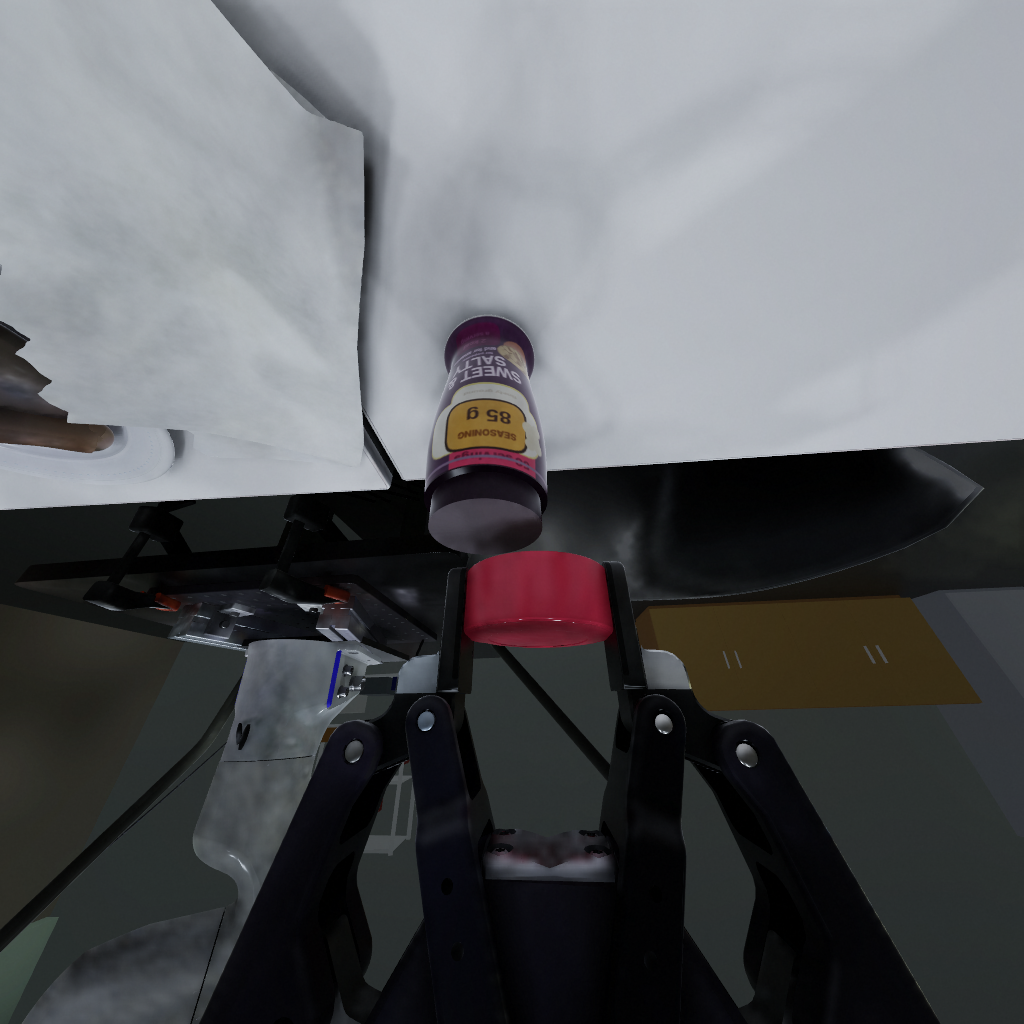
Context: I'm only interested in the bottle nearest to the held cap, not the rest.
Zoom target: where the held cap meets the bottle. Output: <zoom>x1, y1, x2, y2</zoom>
<zoom>350, 390, 710, 750</zoom>
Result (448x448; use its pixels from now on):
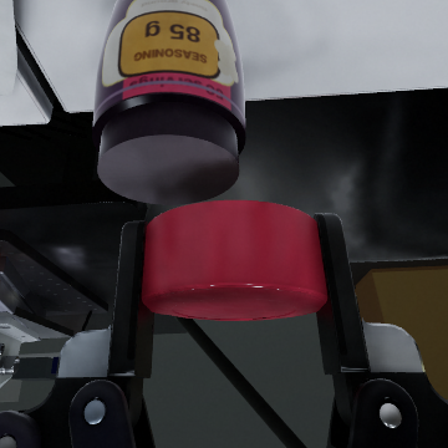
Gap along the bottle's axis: 16.5 mm
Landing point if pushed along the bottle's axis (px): [227, 183]
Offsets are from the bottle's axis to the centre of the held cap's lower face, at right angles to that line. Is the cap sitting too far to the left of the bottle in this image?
No
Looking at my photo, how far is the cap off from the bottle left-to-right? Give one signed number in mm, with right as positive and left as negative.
+17.9 mm
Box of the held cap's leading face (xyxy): [145, 199, 318, 257]
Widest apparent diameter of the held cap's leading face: 173 px
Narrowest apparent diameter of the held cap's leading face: 59 px
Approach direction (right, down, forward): [-0.02, -0.84, 0.54]
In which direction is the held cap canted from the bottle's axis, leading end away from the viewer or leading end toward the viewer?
Toward
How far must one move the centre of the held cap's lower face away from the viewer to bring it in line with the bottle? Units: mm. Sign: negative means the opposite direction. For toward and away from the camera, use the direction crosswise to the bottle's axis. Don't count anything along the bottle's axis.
-6.3
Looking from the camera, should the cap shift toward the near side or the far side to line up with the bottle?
Near side
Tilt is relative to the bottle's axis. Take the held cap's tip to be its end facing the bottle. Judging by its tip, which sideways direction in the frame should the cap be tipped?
Left
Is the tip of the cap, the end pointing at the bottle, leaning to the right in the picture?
Yes
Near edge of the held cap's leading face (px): [237, 199]
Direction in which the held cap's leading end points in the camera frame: [0.01, -0.86, 0.51]
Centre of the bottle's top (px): [169, 175]
